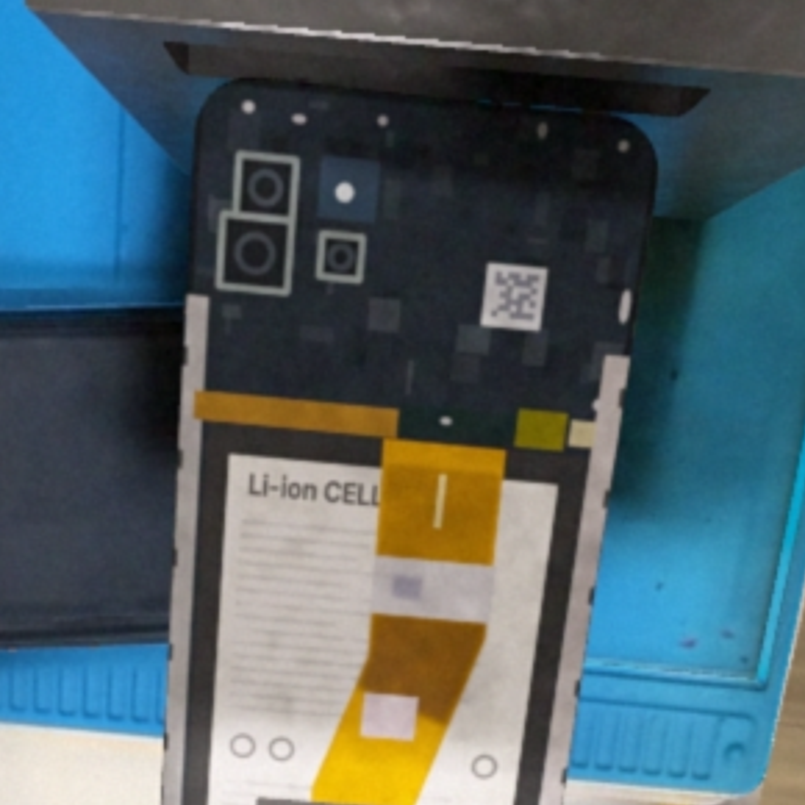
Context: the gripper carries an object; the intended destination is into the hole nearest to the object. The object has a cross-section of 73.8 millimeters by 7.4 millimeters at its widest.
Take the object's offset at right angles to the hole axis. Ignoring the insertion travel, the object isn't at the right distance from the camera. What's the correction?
Bring it closer to the camera.
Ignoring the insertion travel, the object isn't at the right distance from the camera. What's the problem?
It's too far from the camera.
